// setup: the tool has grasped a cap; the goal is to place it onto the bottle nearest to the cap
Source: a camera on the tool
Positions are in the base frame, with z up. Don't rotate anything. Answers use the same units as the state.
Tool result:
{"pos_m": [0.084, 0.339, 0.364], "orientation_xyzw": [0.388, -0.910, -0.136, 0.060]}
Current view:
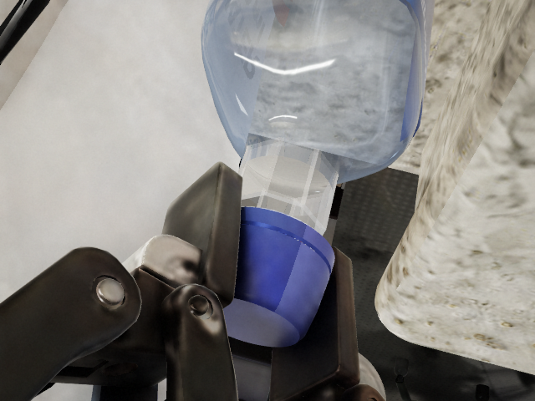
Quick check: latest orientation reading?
[0.388, -0.910, -0.136, 0.060]
